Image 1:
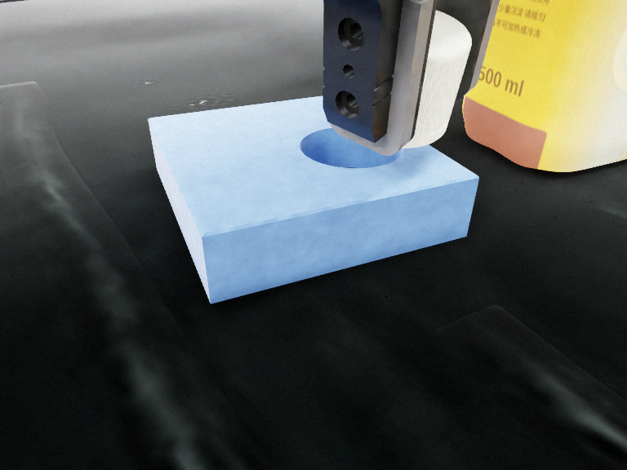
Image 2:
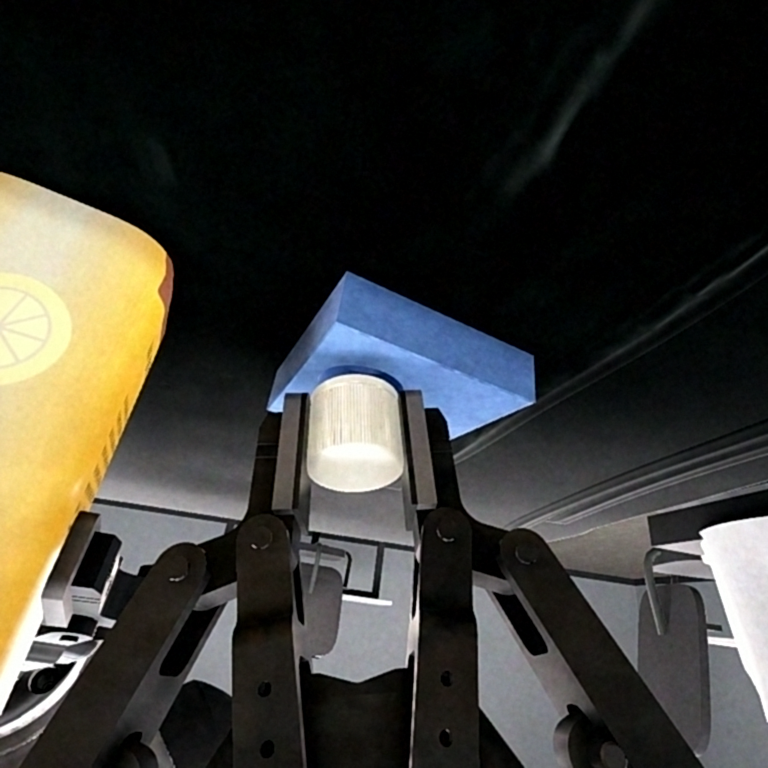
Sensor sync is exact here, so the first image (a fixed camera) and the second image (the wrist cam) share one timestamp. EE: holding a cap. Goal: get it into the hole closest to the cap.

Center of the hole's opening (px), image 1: (351, 145)
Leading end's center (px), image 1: (395, 116)
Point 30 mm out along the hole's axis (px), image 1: (357, 45)
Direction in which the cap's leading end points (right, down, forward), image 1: [-0.05, 0.66, 0.75]
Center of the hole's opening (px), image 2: (360, 387)
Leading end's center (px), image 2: (354, 402)
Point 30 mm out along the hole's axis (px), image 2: (347, 465)
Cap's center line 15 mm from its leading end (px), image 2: (355, 441)
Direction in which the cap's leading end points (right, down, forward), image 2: [-0.06, -0.78, 0.63]
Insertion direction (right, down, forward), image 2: [0.12, -0.88, 0.46]
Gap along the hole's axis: 13.1 mm
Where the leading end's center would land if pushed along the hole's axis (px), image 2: (360, 368)
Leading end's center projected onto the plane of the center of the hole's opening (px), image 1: (390, 159)
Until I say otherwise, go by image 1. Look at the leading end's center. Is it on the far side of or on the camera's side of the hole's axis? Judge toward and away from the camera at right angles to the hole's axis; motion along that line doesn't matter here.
Camera's side
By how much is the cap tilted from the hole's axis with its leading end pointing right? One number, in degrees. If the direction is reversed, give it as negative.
-4
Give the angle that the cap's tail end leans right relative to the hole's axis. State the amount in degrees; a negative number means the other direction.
4
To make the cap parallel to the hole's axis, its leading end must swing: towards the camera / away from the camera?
Towards
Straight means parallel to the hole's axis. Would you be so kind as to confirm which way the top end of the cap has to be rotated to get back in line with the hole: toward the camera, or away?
Away
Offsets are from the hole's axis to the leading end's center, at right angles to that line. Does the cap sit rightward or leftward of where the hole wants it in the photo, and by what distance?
Rightward, 12.2 mm
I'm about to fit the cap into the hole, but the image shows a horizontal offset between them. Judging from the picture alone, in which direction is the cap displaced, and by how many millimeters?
Right, 12.2 mm.
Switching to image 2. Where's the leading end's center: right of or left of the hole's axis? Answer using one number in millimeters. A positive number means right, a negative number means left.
-1.2
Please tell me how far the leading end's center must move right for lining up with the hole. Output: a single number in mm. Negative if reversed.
1.2
